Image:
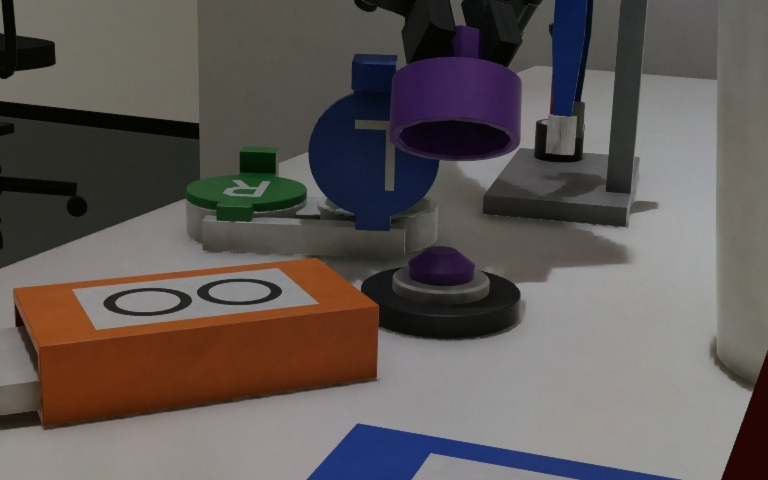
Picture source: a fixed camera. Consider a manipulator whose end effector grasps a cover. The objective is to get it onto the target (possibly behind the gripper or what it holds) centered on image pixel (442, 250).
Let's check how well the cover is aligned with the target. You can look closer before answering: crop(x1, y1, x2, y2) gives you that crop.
crop(260, 0, 650, 390)
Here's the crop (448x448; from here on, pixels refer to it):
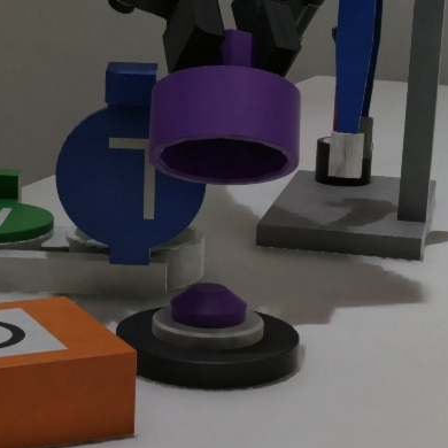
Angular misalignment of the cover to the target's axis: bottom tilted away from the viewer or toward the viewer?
Toward
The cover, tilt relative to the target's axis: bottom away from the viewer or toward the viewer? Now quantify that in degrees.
30° toward
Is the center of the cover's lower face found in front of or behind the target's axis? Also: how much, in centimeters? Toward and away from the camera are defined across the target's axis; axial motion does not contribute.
0.07 cm in front
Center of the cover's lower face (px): (223, 161)
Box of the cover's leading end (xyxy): [148, 135, 298, 185]
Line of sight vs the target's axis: 74°
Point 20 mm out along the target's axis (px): (212, 212)
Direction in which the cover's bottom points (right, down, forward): [-0.06, 0.97, -0.25]
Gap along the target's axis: 3.33 cm
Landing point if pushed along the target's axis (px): (217, 288)
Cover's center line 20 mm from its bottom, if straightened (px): (226, 82)
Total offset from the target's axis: 0.23 cm
